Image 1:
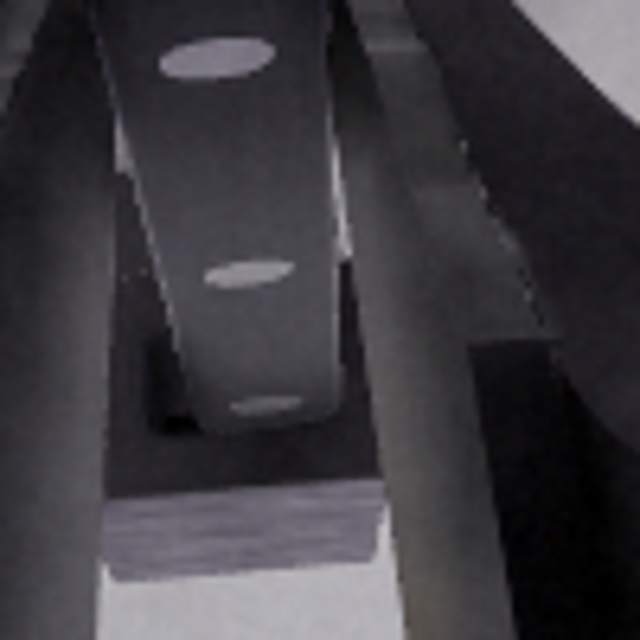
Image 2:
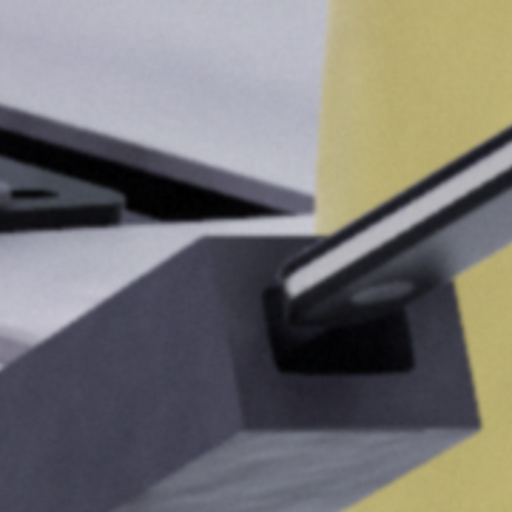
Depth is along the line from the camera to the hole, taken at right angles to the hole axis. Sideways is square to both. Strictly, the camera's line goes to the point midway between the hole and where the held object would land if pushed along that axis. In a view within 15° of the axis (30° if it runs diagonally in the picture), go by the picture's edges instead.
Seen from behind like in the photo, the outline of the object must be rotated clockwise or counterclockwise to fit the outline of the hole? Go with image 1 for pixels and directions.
clockwise
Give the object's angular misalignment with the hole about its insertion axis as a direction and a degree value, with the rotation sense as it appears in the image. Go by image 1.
anticlockwise 2 deg
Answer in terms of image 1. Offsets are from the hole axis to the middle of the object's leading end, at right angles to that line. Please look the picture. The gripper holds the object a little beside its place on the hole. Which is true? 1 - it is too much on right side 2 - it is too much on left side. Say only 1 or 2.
1
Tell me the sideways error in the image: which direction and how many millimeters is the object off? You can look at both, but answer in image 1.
Right, 3 mm
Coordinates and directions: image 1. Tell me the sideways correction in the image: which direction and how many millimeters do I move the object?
Left, 3 mm
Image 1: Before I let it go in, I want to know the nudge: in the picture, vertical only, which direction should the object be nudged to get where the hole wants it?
Up
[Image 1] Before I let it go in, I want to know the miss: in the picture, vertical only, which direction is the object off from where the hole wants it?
Down
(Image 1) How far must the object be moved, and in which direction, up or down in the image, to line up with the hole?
2 mm up
